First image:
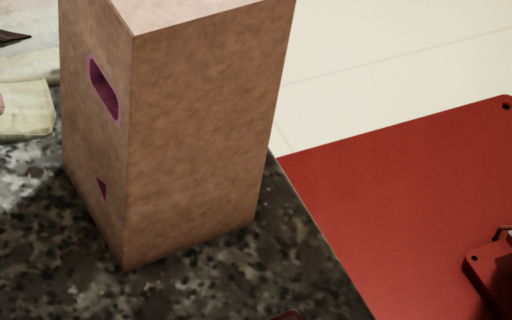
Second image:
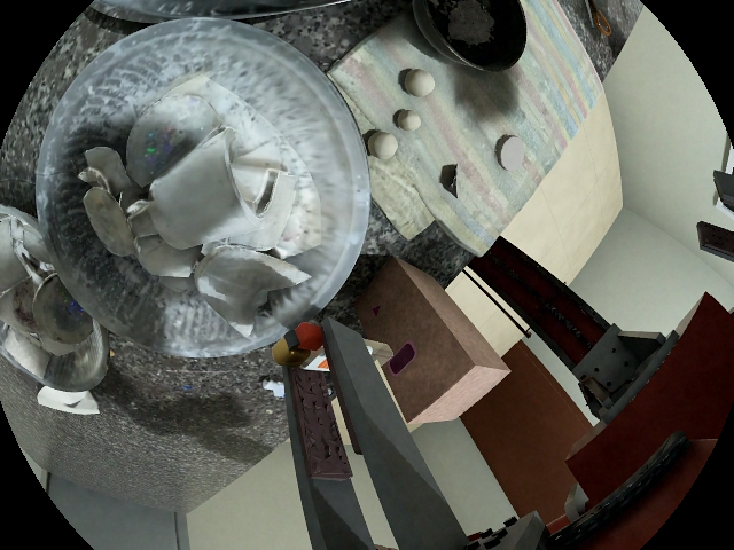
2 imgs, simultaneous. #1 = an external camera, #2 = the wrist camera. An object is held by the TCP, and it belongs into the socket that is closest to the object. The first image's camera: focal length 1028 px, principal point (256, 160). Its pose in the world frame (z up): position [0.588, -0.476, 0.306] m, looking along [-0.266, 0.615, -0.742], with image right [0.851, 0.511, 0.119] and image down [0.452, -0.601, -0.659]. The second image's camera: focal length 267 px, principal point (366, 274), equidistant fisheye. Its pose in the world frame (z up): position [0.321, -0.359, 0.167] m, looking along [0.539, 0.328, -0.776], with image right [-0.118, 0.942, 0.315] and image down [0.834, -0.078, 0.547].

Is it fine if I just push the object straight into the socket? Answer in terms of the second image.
No. Tilt the object's back end 18° away from the viewer, pivoting on its leading end. Shift the object 2.6 mm toward the top of the picture. Then slide it straight in.

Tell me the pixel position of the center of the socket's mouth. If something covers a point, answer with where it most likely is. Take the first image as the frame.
(103, 89)

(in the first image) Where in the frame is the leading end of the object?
(49, 104)

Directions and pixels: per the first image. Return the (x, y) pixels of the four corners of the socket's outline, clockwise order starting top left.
(89, 53), (118, 99), (117, 125), (89, 80)

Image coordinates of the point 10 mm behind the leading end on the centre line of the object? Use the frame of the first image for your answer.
(17, 103)

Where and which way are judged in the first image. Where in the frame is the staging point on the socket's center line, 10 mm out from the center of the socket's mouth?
(73, 98)

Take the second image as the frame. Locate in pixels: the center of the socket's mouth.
(401, 358)

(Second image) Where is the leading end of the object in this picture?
(380, 359)

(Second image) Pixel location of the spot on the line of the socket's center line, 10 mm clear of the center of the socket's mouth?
(390, 356)

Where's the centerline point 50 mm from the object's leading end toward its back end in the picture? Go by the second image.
(323, 350)

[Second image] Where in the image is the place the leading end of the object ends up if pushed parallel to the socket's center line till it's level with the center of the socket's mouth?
(401, 362)

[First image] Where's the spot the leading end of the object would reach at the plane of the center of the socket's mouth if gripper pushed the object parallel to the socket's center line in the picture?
(105, 87)

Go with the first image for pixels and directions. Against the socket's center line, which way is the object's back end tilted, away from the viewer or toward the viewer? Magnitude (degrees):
Toward, 4°

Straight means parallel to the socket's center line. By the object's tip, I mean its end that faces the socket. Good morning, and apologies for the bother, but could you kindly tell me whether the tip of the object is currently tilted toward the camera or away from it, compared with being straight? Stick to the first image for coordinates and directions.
Away
